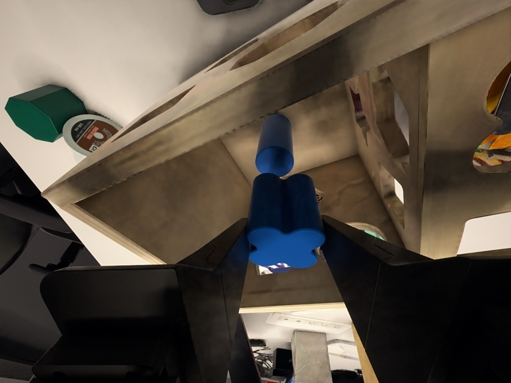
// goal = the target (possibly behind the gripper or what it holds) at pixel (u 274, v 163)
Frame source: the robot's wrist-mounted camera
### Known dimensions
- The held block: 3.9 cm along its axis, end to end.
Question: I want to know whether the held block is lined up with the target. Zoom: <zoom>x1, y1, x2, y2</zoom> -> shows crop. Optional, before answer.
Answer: <zoom>170, 70, 350, 250</zoom>
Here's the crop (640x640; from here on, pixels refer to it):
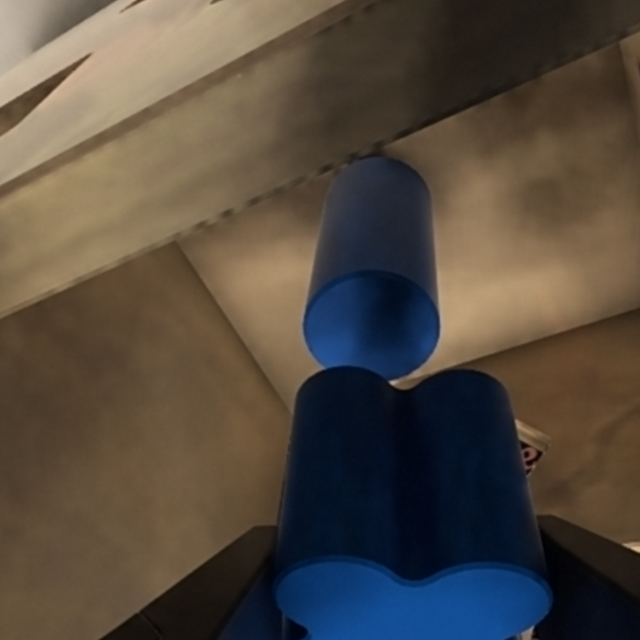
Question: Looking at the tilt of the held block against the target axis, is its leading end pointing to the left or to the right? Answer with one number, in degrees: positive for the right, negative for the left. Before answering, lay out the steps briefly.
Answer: Leading end at (397, 445)
30 mm back along its center line: (402, 584)
If it were straight, that would be at (396, 584)
The difference has a component of 5.8 px to the right
At about 6.74 px/mm, that's 5.8 / 6.74 = 0.9 mm
Its rear end leans asin(0.9 / 30) = 2° that way, so its leading end points to the left
Answer: -2
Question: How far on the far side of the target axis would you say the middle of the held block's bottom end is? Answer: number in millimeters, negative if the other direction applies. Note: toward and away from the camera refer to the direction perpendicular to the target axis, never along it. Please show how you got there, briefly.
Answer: Leading end at (397, 445), target at (370, 333)
Gap along the axis ≈ 31.1 mm
Pushed straight on, it lands at (397, 343)
Its miss has a component of 9.8 px further from the camera
Scale that way ≈ 3.88 px/mm
Offset = 9.8 / 3.88 = 2.5 mm
Answer: 2.5
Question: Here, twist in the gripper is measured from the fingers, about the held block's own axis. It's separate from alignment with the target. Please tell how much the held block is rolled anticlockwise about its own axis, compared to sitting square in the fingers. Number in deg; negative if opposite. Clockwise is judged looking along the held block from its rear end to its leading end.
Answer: -3
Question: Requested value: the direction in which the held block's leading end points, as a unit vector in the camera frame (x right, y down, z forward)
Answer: [0.07, -0.68, 0.73]
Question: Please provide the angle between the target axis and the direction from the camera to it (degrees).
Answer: 35
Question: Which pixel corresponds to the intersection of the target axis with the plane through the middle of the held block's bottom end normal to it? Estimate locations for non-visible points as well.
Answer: (365, 434)
